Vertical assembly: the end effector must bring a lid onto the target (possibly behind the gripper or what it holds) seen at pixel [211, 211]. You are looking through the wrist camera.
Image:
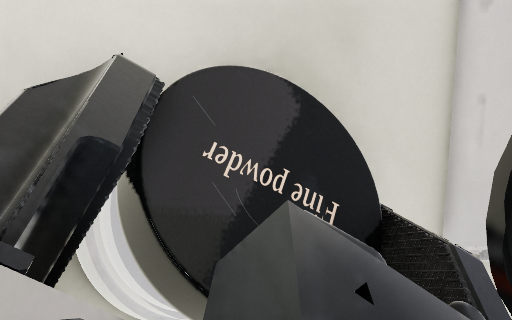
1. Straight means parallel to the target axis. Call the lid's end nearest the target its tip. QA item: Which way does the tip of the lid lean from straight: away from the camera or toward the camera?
The tip leans 7° toward the camera.

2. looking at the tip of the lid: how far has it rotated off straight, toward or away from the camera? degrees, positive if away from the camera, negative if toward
-7°

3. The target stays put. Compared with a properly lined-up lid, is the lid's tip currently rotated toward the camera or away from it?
The tip is rotated 7° toward the camera.

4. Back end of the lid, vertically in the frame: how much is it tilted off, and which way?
16°, up

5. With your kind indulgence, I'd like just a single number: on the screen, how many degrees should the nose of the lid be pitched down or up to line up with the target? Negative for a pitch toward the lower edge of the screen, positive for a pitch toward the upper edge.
+16°
